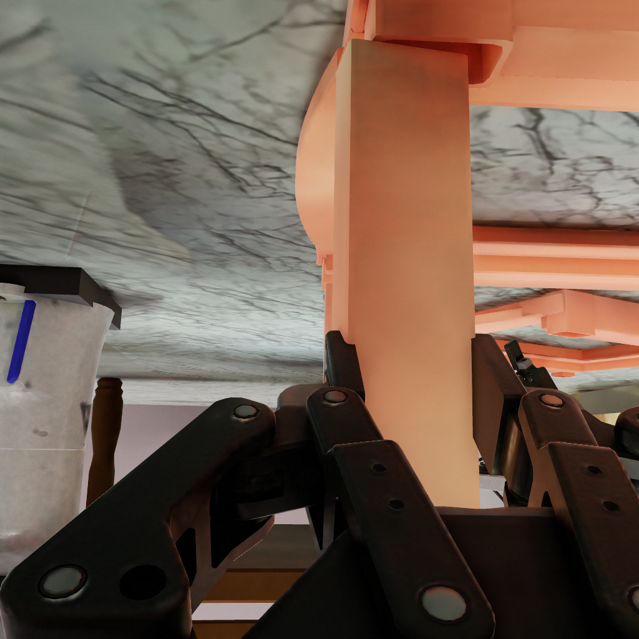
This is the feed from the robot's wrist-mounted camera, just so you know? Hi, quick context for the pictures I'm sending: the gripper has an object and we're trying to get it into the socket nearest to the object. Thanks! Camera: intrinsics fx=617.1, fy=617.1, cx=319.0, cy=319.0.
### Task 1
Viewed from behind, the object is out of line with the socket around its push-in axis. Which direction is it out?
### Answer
Clockwise
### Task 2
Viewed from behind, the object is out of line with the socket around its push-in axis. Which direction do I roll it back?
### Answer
Counterclockwise
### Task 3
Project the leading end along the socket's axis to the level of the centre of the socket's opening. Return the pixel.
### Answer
[400, 65]
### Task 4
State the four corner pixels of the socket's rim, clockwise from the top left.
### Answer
[378, 38], [507, 44], [485, 85], [369, 80]
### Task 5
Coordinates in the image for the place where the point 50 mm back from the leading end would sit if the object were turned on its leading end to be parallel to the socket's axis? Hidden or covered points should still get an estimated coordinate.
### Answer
[401, 223]
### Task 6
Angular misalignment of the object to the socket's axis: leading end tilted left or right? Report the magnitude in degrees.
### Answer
0°
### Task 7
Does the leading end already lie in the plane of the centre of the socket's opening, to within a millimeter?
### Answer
yes
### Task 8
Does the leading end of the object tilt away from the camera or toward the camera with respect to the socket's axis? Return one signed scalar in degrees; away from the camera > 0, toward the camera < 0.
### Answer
-1
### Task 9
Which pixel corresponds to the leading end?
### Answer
[400, 66]
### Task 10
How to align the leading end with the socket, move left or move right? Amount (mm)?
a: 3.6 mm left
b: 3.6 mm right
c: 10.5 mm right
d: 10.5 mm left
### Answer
c
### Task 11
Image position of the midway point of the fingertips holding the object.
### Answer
[404, 362]
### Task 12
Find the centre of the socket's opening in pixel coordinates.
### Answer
[435, 63]
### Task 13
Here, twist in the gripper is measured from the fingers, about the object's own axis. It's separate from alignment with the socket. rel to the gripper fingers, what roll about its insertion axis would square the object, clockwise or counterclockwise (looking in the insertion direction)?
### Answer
counterclockwise
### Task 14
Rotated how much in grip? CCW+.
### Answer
-9°
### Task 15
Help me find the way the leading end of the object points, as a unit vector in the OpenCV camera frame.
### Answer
[0.02, -0.98, 0.19]
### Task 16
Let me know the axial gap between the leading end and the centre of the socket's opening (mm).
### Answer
0.2 mm
